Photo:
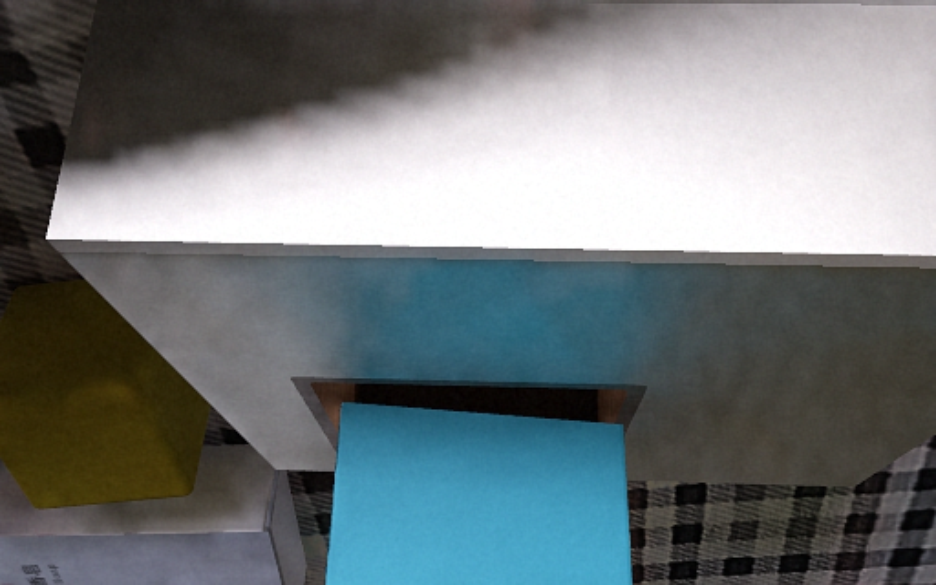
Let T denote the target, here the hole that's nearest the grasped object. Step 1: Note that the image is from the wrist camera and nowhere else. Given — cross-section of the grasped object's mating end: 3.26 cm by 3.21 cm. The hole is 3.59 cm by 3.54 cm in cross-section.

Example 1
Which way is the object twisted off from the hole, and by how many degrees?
Clockwise, 8°

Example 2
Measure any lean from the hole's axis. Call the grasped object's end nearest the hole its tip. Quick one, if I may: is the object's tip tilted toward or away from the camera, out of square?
Away

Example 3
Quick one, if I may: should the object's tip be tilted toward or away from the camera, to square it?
Toward

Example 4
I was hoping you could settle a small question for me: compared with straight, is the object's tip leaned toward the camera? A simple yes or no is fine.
No
